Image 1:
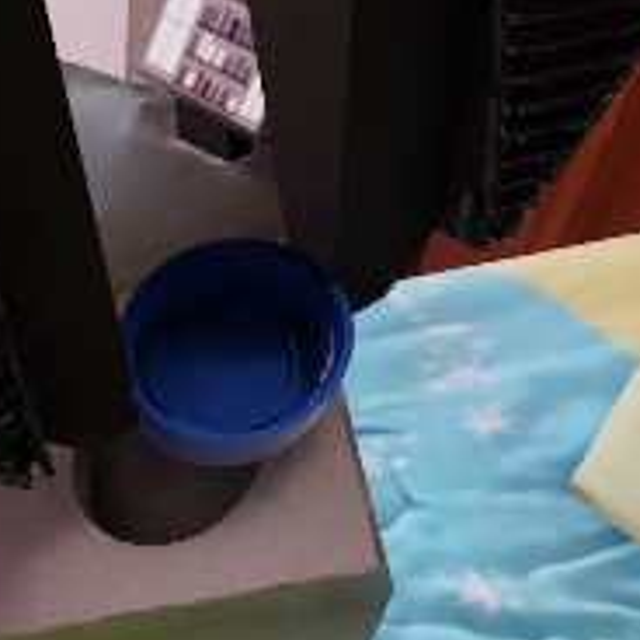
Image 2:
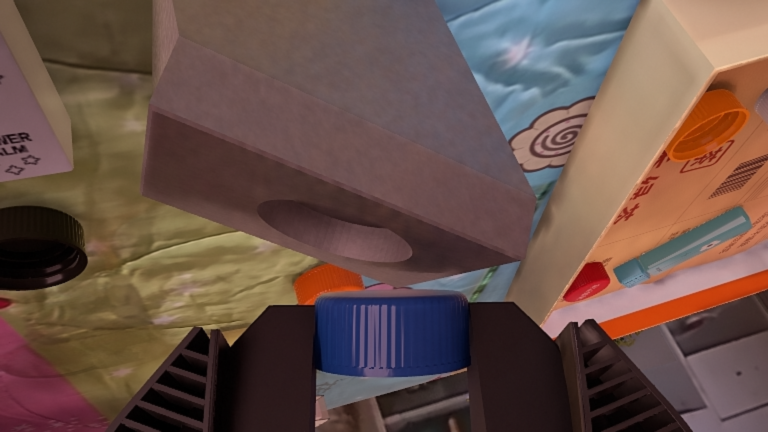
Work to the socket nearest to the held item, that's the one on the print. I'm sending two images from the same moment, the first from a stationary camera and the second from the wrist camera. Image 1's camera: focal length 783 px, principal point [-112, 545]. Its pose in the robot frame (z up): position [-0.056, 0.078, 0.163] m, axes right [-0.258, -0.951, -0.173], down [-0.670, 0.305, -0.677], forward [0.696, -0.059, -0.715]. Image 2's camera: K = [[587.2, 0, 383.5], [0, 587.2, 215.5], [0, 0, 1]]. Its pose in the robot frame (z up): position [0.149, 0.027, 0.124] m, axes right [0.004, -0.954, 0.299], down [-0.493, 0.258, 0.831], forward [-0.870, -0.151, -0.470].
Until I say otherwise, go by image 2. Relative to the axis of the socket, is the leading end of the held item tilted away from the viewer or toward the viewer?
Toward

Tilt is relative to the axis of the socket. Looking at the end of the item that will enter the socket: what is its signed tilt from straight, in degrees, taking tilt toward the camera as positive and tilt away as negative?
14°
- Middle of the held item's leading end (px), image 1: [219, 378]
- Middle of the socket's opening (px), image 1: [160, 454]
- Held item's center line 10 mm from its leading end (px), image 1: [227, 349]
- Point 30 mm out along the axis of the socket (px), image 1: [92, 379]
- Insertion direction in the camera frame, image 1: [0.60, 0.29, 0.75]
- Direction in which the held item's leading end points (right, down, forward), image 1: [0.28, 0.23, 0.93]
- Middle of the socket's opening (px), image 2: [334, 233]
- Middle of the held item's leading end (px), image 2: [390, 292]
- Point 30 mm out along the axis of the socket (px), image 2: [291, 376]
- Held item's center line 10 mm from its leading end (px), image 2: [391, 342]
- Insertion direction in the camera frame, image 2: [0.25, -0.91, 0.32]
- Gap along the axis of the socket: 9.0 mm
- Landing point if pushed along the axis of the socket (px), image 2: [401, 251]
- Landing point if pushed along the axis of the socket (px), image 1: [234, 402]

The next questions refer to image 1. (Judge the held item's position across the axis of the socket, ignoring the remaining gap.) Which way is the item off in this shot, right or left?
It's off to the right.

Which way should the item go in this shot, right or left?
It should go left.
